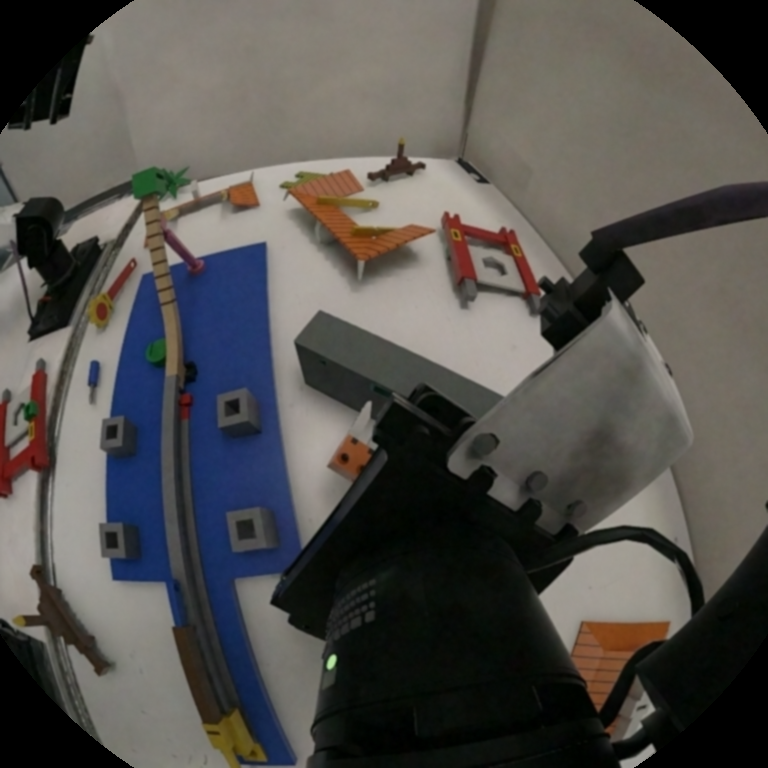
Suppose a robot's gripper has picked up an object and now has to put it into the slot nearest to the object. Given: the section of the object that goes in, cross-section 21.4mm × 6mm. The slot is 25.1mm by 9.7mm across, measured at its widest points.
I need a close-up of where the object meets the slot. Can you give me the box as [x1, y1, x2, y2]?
[270, 350, 440, 520]
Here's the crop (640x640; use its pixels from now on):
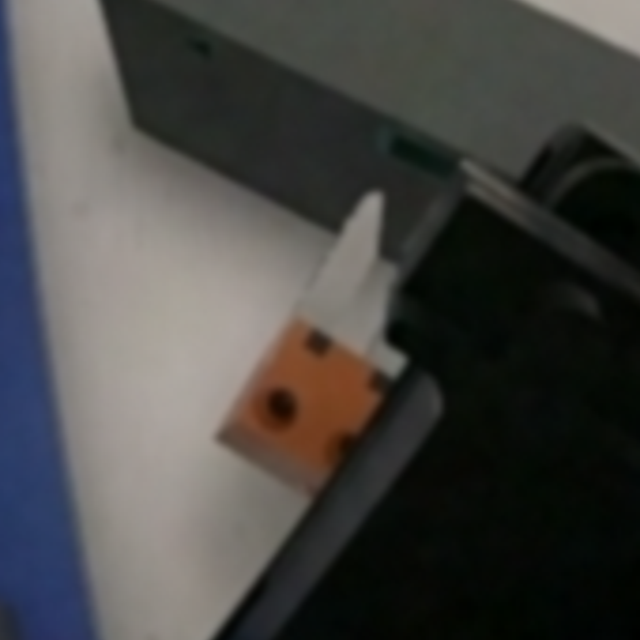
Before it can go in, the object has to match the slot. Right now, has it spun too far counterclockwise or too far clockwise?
clockwise
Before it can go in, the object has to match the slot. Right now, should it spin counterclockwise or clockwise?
counterclockwise
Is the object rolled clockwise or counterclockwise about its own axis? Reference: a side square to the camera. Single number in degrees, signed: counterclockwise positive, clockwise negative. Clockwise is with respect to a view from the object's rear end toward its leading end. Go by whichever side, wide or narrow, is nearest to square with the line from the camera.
-8
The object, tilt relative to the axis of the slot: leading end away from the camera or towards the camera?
Away
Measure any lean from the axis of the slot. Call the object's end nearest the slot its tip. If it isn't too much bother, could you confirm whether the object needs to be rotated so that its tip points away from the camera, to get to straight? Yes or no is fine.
No
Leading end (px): (415, 225)
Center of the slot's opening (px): (447, 170)
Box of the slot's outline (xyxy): [385, 128, 511, 211]
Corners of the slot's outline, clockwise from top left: (388, 128), (511, 189), (504, 211), (385, 152)
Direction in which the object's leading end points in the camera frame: [0.43, -0.72, 0.54]
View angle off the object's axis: 62 degrees
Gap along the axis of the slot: 12.5 mm
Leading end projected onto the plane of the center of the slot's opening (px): (446, 171)
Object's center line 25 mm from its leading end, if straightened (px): (348, 340)
